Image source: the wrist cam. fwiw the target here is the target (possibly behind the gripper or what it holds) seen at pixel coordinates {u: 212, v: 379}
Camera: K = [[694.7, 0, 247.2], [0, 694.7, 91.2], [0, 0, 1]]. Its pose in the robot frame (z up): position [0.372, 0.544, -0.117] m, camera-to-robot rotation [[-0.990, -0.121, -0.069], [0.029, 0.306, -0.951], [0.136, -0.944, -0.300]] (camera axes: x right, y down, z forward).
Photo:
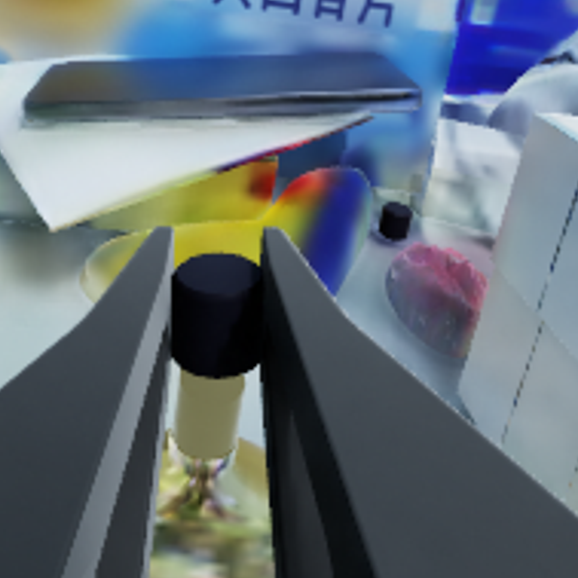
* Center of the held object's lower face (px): (217, 351)
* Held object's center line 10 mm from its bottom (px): (218, 295)
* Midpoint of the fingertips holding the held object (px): (217, 255)
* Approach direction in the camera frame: [-0.14, 0.94, 0.30]
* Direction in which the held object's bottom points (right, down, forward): [-0.03, 0.97, 0.23]
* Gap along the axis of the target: 0.0097 m
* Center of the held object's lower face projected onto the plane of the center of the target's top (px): (210, 400)
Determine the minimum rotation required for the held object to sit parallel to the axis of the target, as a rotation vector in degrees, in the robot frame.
[-4, -6, 0]
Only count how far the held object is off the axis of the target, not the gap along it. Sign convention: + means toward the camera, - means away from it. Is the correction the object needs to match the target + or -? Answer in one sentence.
The correction is -.
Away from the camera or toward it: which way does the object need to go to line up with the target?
away
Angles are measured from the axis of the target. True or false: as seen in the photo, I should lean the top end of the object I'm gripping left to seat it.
False
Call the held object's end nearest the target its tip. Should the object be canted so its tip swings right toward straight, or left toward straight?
Left
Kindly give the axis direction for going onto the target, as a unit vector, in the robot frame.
[0.00, 0.00, -1.00]
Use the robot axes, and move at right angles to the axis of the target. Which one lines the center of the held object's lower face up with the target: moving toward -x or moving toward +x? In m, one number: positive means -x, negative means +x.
0.0003
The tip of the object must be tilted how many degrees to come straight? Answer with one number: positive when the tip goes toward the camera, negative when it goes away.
-4°
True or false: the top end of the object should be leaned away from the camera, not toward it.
False
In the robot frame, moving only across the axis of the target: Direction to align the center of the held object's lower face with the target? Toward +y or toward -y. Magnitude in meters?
-y, 0.0050 m
